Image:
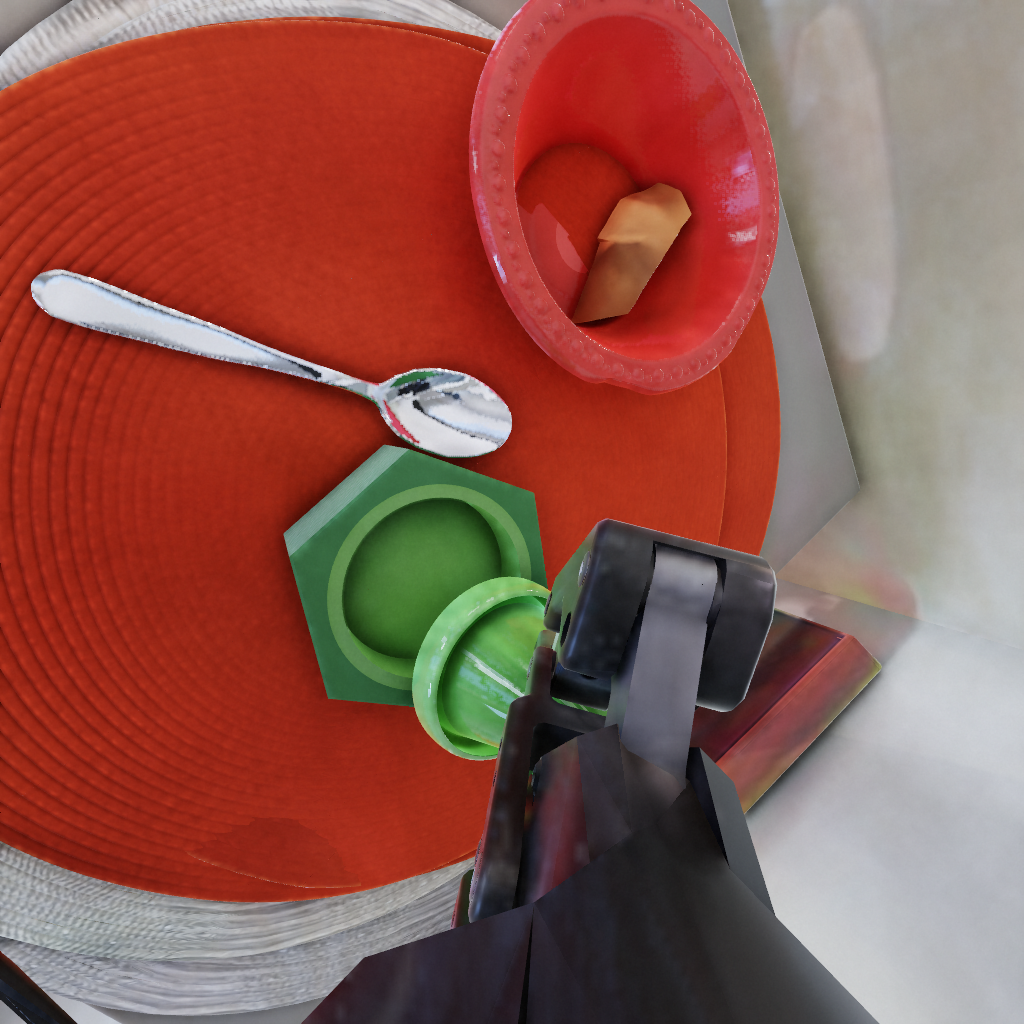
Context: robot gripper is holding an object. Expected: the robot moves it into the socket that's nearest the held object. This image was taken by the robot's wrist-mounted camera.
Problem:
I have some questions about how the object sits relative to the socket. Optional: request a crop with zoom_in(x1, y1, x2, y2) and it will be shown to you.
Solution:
zoom_in(190, 330, 720, 860)
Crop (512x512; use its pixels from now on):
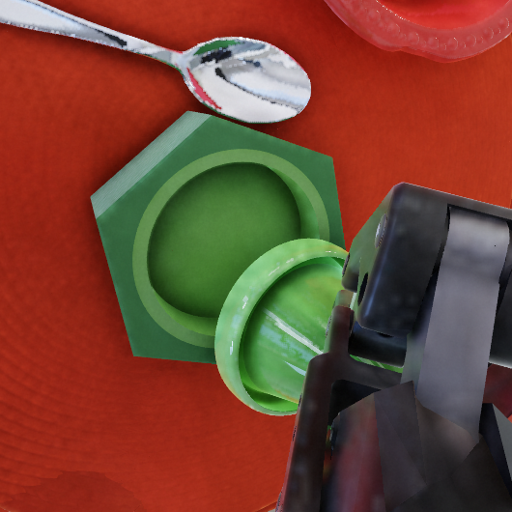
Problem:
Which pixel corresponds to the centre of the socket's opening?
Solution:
[239, 250]
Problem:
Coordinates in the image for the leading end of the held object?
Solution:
[292, 320]
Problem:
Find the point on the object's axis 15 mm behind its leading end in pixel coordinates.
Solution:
[314, 337]
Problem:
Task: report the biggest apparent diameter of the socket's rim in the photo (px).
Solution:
183
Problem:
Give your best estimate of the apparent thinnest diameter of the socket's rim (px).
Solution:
162
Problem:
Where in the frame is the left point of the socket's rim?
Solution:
[146, 264]
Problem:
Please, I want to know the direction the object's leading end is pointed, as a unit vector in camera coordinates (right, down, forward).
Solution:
[-0.57, -0.18, 0.80]
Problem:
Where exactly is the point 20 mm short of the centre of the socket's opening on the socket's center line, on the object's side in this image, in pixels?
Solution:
[257, 266]
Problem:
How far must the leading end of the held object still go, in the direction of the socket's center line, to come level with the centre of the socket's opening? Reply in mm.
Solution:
10.6 mm
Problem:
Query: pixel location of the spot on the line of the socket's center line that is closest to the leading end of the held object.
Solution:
[248, 259]
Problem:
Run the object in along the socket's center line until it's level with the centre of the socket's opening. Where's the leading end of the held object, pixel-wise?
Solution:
[282, 310]
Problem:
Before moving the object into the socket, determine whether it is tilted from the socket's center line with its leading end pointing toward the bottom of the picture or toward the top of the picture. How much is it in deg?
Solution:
2° up
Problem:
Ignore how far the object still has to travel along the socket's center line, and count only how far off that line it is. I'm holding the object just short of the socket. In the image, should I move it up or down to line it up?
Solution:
up
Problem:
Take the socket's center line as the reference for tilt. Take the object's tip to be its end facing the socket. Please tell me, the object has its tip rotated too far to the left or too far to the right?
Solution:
Too far to the left.
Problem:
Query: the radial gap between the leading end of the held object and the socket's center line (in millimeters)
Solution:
34.4
